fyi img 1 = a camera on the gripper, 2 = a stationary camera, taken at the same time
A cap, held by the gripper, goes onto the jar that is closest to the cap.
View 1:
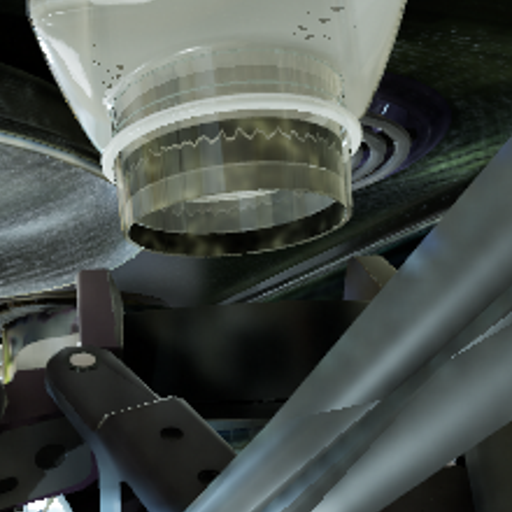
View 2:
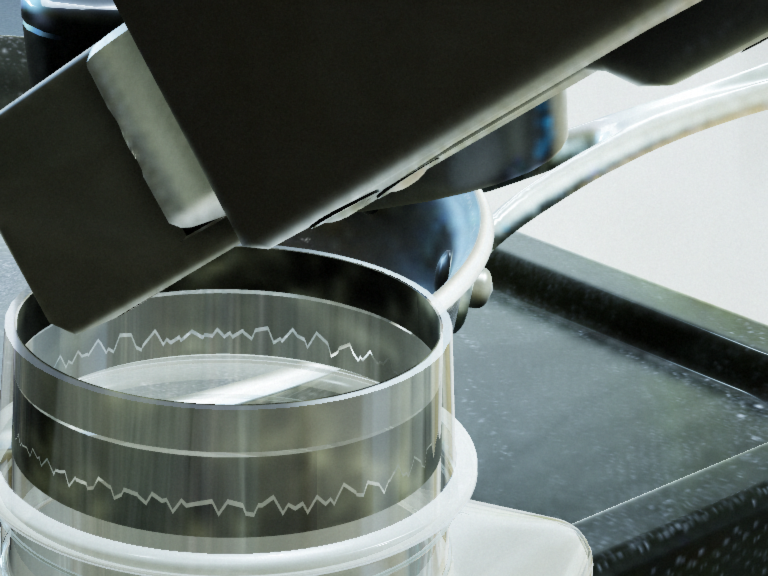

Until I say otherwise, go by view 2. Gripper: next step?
Tilt the cap's back end 6° right and 4° closer to the camera, pivoting on its leading end. Shift the cap 7.5 mm left and 3.2 mm farther from the camera. Then slide it straight on.
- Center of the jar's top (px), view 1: (234, 227)
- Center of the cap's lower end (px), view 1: (243, 312)
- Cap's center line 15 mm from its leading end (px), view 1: (247, 387)
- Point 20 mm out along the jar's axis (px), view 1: (242, 318)
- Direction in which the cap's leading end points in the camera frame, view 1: [-0.04, -1.00, 0.08]
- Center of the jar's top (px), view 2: (230, 317)
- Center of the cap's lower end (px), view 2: (305, 151)
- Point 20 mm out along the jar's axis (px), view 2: (233, 141)
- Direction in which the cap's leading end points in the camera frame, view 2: [0.06, 0.95, 0.29]
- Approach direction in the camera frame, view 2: [-0.04, 0.93, 0.36]
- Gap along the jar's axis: 20.2 mm
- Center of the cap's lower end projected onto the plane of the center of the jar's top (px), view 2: (299, 330)
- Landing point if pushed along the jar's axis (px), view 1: (234, 215)

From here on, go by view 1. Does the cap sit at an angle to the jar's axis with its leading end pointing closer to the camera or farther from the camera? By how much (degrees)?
Closer, 7°
